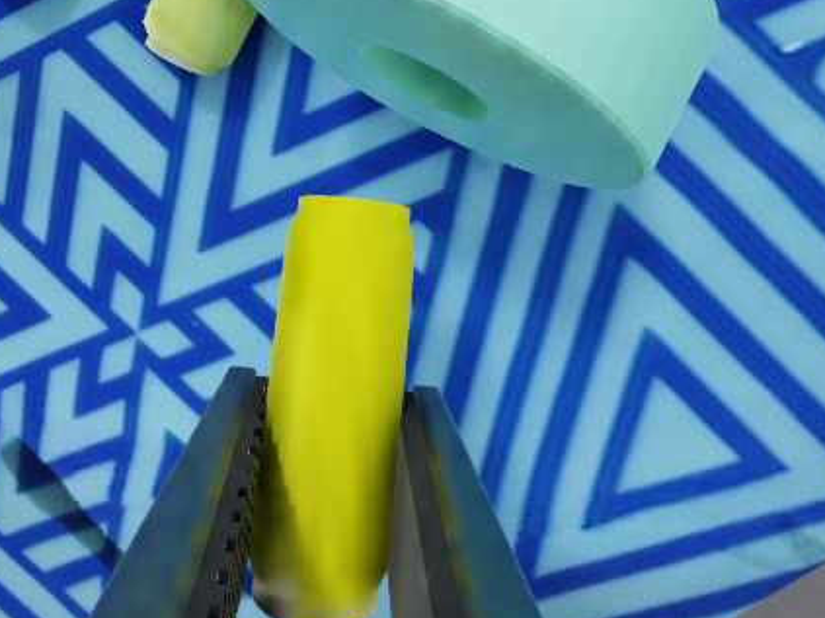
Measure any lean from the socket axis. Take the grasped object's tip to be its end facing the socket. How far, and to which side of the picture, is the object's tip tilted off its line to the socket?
23° to the left
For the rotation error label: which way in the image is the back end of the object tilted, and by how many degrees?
Right, 23°
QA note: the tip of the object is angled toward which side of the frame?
Left
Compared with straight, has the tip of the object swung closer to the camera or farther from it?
farther
